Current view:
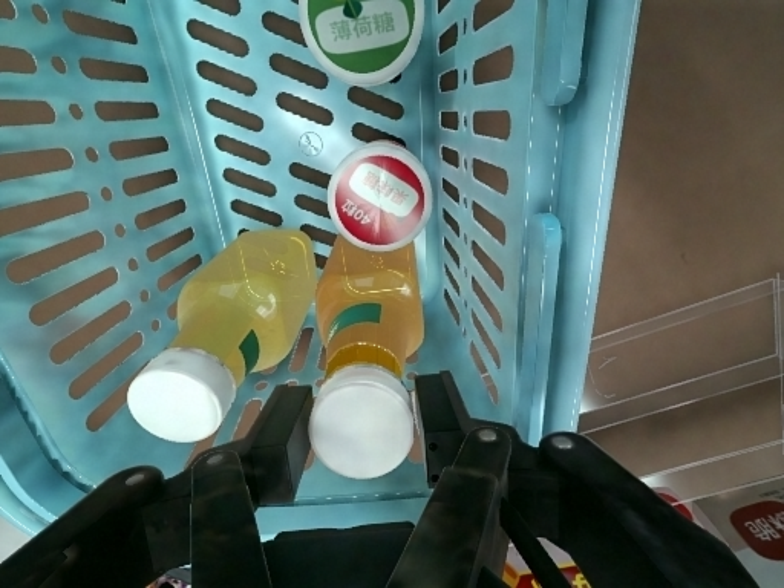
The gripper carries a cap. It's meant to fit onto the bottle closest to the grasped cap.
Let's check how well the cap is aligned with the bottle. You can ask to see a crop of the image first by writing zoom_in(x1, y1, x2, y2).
zoom_in(270, 320, 430, 480)
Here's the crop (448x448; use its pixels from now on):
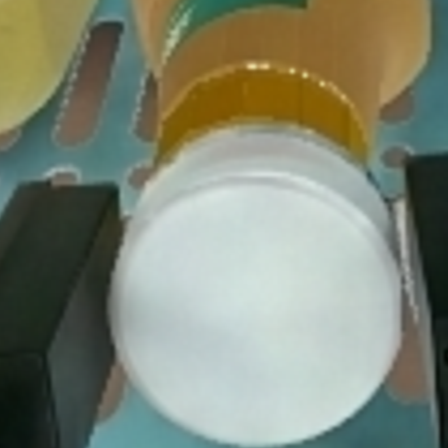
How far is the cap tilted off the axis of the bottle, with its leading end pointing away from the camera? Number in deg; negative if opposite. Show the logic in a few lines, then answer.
If it were straight, the cap would be seen about 41° from end-on
It's seen about 26° from end-on
Its back end leans 41 - 26 = 15° toward the camera, so its leading end points away from the camera
So: 15
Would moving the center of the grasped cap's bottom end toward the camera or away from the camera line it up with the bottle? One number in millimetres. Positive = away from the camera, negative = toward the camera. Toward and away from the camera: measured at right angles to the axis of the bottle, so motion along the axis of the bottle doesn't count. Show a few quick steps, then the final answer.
Leading end at (263, 253), bottle at (257, 209)
Gap along the axis ≈ 7.4 mm
Pushed straight on, it lands at (266, 219)
Its miss has a component of 9.1 px away from the camera
Scale that way ≈ 5.45 px/mm
Offset = 9.1 / 5.45 = 1.7 mm
So: -1.7
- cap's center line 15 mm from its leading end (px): (257, 307)
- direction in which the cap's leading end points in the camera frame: [-0.02, -0.17, 0.98]
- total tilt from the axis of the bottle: 15 deg
